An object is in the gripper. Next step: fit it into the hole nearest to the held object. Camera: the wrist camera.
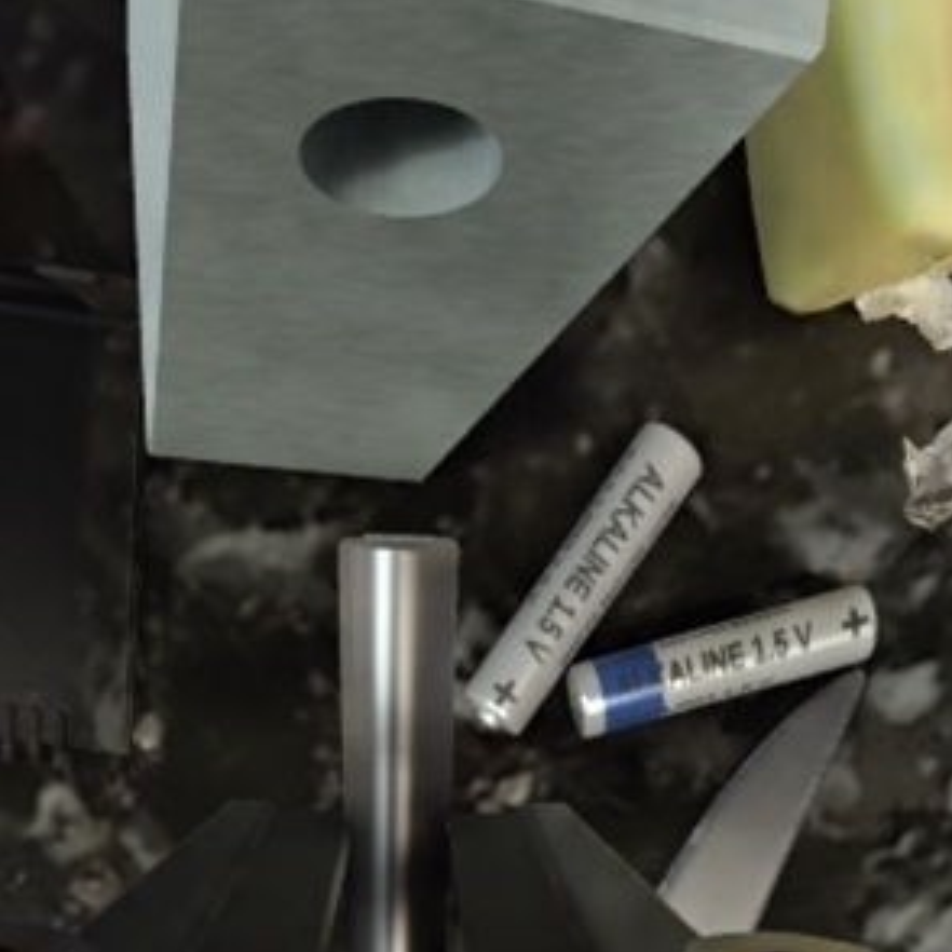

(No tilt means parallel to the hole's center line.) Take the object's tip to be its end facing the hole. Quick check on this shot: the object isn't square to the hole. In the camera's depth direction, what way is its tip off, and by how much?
Toward the camera, 12°

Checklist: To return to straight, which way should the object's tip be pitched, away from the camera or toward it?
The tip should be pitched 12° away from the camera.

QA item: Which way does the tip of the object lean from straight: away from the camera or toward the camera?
The tip leans 12° toward the camera.

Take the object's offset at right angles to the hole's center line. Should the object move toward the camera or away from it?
toward
